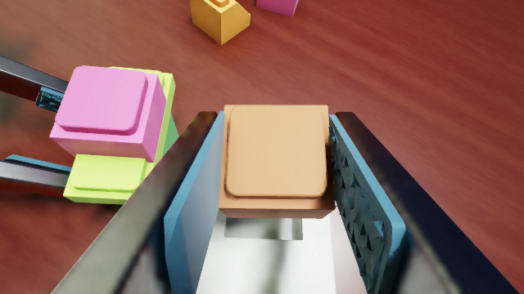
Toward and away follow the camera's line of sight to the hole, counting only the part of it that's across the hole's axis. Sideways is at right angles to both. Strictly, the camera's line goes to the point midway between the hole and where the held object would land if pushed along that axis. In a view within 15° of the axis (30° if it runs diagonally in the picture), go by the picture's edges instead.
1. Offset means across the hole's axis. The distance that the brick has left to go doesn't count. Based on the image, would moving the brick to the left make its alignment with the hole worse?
Yes
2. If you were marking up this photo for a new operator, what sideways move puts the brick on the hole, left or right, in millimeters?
Right, 0.8 mm
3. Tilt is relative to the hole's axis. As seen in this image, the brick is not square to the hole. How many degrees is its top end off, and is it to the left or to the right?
5 degrees, to the left
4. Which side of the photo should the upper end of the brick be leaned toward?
The right.
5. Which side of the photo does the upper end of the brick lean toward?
The left.
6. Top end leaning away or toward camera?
toward
